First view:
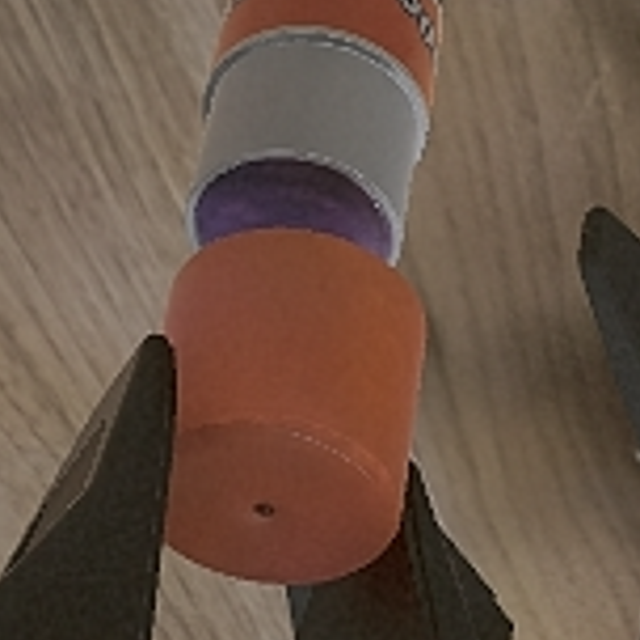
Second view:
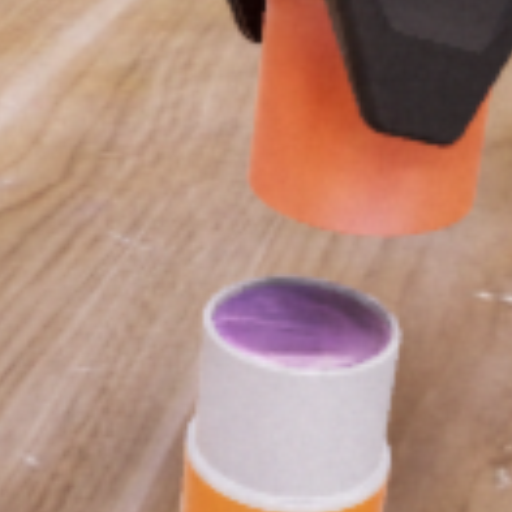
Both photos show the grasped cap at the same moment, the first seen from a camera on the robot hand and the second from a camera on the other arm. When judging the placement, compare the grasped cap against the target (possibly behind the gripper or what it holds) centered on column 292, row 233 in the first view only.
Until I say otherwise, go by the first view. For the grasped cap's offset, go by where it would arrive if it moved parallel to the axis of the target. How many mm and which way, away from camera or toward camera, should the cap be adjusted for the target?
5.7 mm away from the camera.
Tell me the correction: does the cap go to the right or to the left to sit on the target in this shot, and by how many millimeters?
To the left, 2.3 millimeters
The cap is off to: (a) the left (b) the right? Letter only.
b
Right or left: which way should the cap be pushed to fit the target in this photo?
It should be pushed to the left.
